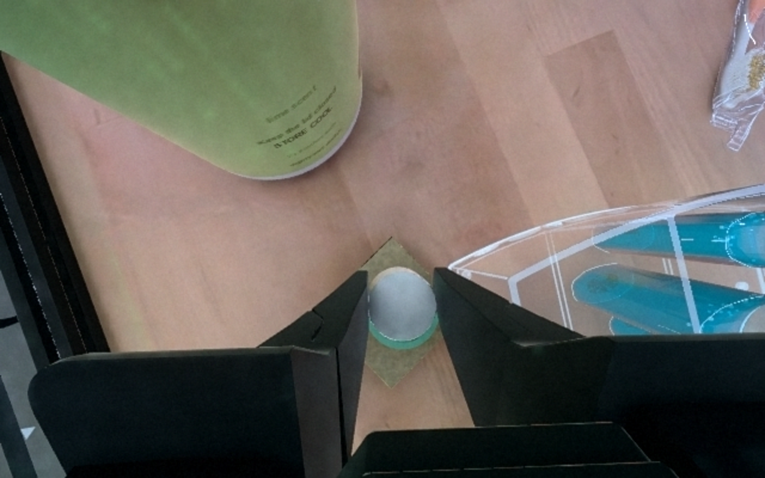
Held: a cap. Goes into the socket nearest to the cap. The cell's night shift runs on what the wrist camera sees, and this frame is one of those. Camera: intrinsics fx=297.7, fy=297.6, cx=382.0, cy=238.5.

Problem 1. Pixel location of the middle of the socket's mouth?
(402, 311)
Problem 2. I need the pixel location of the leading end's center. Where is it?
(398, 297)
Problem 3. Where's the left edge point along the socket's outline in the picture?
(371, 311)
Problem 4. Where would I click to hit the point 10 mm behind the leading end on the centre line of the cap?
(400, 302)
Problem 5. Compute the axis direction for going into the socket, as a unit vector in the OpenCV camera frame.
[-0.02, 0.04, 1.00]
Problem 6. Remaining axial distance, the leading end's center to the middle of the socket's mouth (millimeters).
Hard to tell from nearly end-on: probably 24 to 39 mm. A side view would settle it.
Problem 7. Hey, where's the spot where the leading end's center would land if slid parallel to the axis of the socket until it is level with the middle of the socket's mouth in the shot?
(393, 288)
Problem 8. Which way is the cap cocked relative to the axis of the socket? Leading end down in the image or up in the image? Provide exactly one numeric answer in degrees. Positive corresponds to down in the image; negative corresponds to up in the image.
0
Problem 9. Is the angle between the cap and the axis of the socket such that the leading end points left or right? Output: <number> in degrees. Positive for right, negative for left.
0
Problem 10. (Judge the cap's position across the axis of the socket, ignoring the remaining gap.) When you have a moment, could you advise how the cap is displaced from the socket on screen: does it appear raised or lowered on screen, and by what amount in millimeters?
Raised, 10.7 mm
